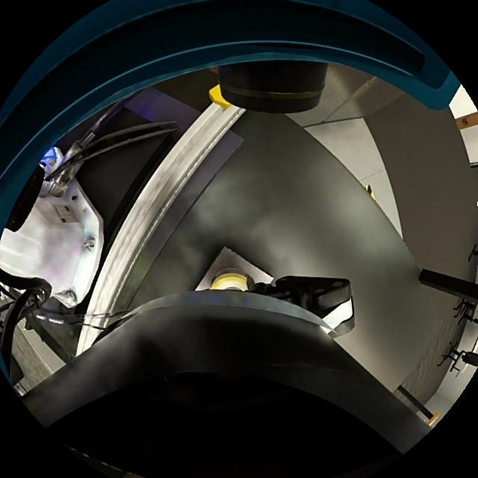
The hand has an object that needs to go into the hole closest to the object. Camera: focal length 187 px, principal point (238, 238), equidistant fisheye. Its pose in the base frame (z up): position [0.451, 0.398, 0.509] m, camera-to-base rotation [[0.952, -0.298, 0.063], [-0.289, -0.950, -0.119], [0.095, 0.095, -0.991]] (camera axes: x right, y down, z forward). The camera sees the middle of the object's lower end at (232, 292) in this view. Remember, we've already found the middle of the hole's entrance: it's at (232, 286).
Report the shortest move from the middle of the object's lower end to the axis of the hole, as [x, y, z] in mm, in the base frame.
[0.3, 0.1, 0.0]

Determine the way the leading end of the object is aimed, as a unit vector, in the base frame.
[0.08, -0.05, -1.00]
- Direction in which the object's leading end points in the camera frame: [-0.01, -0.07, 1.00]
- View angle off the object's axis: 20°
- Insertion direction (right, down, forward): [-0.10, -0.10, 0.99]
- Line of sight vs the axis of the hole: 20°

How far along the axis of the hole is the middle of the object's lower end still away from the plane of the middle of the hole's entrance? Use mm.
Can't tell exactly from this far: roughly 2 to 23 mm. A closer look would settle it.
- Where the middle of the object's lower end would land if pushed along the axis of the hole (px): (231, 286)
